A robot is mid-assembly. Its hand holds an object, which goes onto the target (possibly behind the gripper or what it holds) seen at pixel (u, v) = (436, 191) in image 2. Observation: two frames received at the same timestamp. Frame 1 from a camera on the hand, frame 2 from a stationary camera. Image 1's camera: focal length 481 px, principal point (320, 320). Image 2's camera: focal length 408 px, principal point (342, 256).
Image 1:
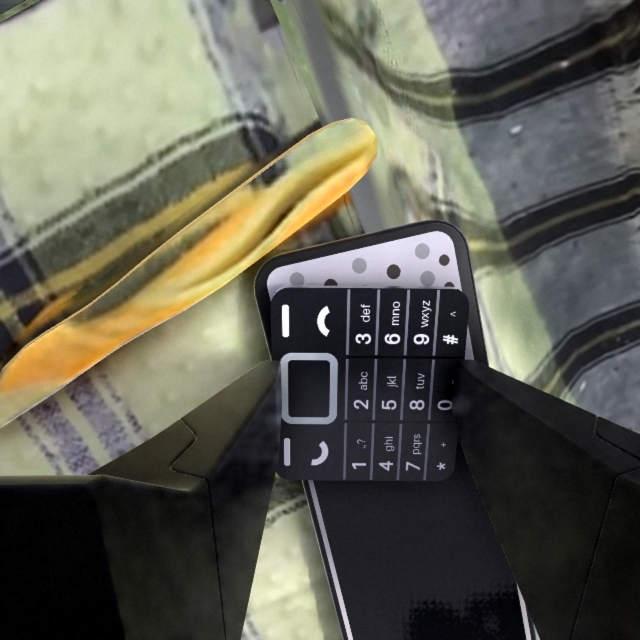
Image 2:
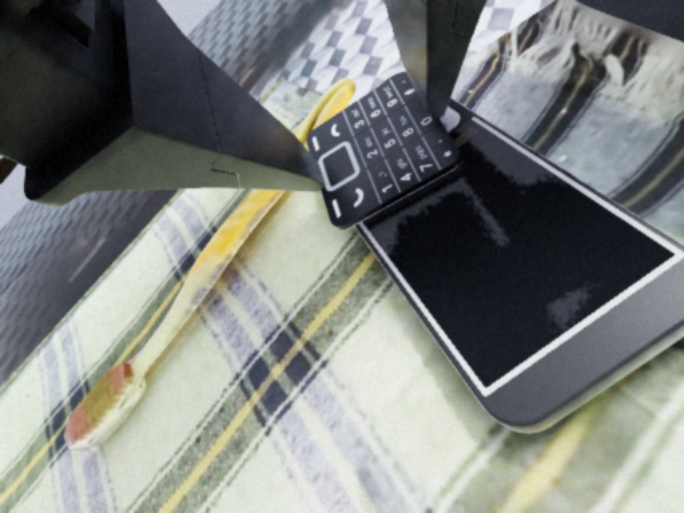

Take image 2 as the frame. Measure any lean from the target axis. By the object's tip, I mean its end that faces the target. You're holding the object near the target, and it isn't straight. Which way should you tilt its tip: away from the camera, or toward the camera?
toward

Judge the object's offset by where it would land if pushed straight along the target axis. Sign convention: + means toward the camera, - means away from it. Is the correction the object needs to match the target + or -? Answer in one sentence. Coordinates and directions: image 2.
The correction is +.

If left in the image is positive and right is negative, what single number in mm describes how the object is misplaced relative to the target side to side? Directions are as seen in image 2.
+8.4 mm

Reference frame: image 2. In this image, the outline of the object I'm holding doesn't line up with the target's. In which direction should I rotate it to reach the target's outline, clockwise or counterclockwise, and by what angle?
Counterclockwise, 14°.

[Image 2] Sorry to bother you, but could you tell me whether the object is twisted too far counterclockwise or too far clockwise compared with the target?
Clockwise
